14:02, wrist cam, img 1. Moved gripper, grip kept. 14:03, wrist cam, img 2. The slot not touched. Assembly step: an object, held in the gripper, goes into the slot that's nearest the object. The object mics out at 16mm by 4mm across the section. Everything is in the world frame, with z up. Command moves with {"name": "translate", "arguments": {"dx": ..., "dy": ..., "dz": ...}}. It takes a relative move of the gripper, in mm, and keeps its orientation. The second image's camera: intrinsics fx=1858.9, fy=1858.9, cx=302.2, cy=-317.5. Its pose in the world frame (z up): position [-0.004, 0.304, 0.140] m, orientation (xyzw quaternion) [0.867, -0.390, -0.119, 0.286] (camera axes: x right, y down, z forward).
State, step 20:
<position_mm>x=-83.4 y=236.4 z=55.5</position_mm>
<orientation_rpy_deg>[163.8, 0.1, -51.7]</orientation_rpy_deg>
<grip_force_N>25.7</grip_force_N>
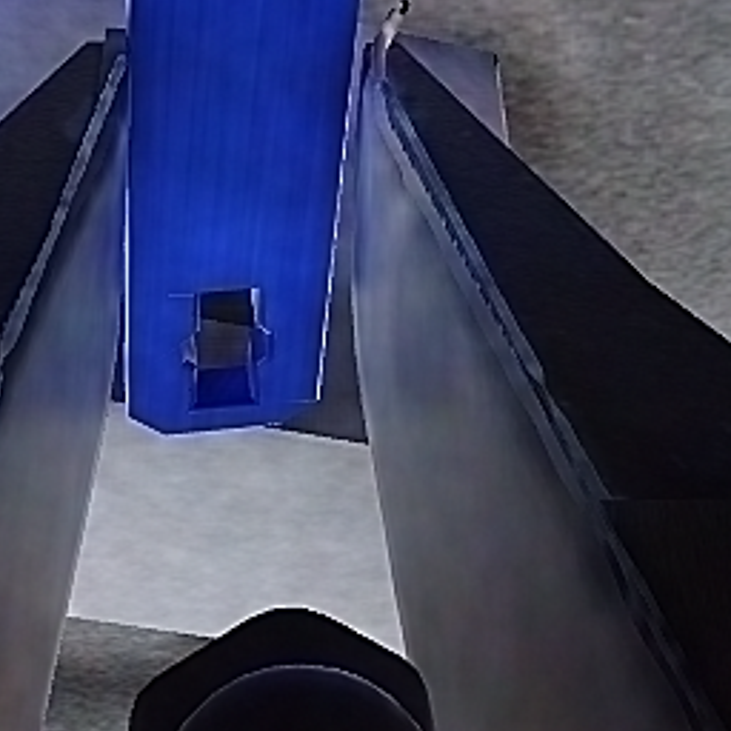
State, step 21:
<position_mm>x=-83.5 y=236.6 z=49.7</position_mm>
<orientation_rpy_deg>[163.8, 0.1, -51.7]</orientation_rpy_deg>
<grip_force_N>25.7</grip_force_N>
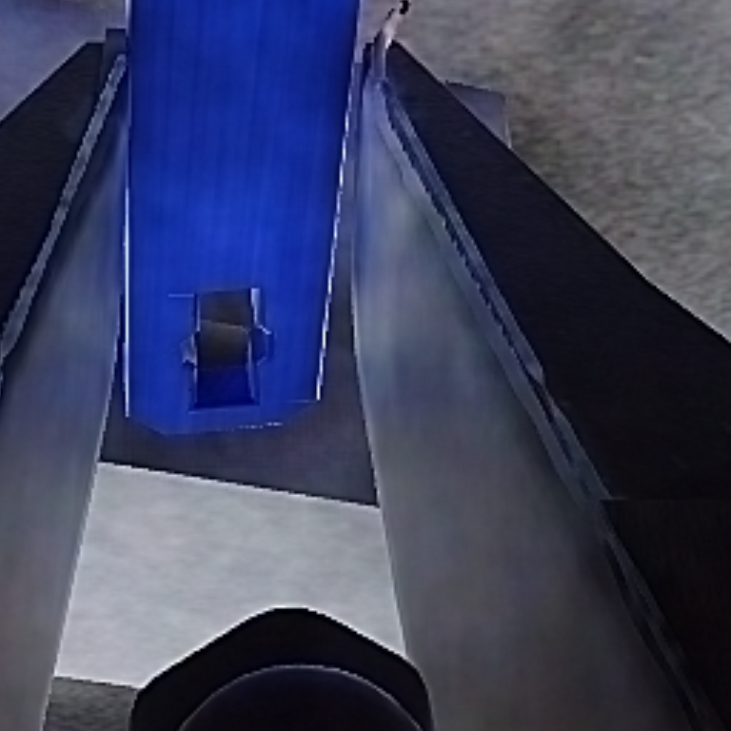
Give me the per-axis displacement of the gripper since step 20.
x=-0.1 y=0.2 z=-5.8
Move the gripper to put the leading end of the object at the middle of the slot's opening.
{"name": "translate", "arguments": {"dx": -5.6, "dy": -3.0, "dz": -10.3}}
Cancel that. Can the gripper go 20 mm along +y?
{"name": "translate", "arguments": {"dx": 0.0, "dy": 20.0, "dz": 0.0}}
